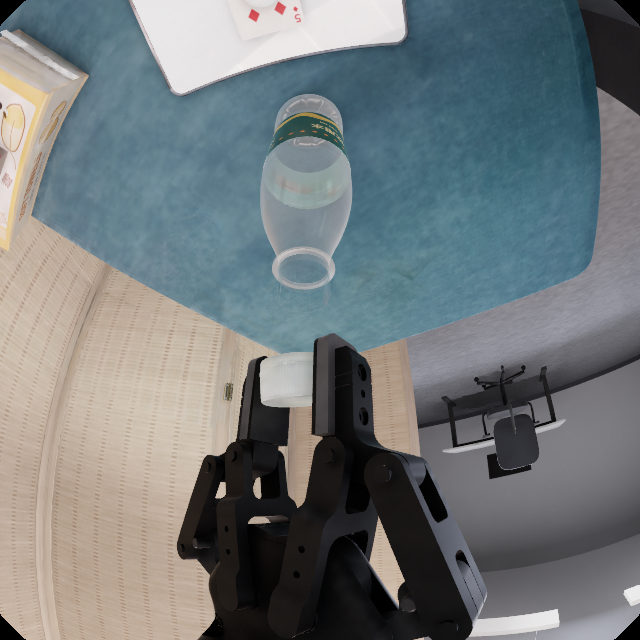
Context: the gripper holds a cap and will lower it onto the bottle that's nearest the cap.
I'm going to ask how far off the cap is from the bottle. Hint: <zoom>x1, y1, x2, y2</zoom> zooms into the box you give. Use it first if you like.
<zoom>210, 240, 410, 440</zoom>
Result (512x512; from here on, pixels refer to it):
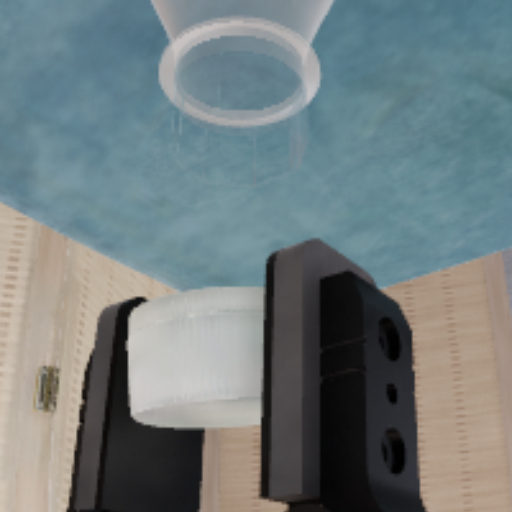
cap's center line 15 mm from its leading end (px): [229, 406]
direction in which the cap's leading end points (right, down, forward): [-0.08, -0.91, 0.40]
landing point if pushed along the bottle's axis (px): [228, 156]
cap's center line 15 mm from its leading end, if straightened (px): [221, 403]

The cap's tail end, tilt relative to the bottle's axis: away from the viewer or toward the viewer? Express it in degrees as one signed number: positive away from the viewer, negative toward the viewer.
7
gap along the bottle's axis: 31 mm

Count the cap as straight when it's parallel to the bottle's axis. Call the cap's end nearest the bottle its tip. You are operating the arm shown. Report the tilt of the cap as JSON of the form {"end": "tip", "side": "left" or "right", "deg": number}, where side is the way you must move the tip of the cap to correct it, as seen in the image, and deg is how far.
{"end": "tip", "side": "right", "deg": 5}

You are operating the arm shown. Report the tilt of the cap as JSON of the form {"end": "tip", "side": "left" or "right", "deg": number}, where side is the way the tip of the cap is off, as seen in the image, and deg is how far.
{"end": "tip", "side": "left", "deg": 5}

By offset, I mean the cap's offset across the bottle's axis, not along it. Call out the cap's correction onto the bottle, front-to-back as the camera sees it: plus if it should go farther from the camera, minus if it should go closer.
-2 mm

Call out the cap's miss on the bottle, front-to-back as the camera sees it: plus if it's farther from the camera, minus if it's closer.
+2 mm
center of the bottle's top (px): [237, 150]
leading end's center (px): [223, 314]
